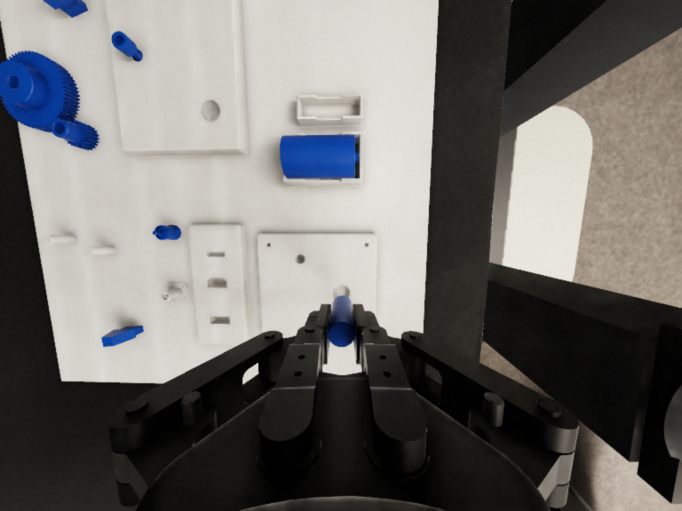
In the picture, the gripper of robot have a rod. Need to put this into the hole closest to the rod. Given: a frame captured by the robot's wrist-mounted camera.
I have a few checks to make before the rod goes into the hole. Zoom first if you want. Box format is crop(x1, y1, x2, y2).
crop(290, 280, 390, 380)
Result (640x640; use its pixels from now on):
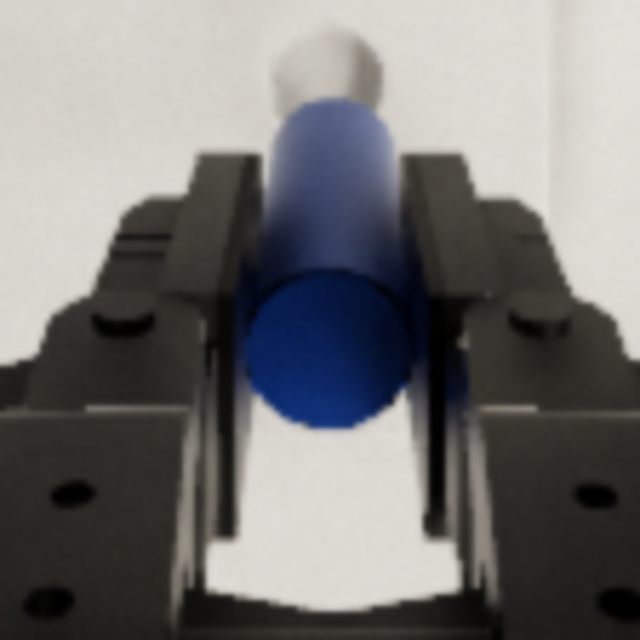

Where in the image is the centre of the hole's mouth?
(323,82)

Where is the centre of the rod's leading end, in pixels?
(333,157)

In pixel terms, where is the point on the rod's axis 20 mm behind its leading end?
(331,222)

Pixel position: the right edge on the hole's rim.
(383,89)

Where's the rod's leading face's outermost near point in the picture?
(339,96)

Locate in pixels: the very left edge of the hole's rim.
(264,75)

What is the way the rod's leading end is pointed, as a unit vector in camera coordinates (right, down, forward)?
[0.01, -0.14, 0.99]

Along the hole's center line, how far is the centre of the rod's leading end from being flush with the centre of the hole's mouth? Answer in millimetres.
Hard to tell at this size: probably 10 to 32 mm. A closer look would settle it.

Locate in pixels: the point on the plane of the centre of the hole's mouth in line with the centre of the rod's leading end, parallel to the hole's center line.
(338,94)

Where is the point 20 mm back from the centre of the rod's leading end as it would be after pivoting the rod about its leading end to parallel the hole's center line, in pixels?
(327,219)

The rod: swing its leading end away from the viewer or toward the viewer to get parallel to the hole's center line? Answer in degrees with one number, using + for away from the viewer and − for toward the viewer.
1

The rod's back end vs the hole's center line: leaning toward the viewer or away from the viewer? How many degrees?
1° away
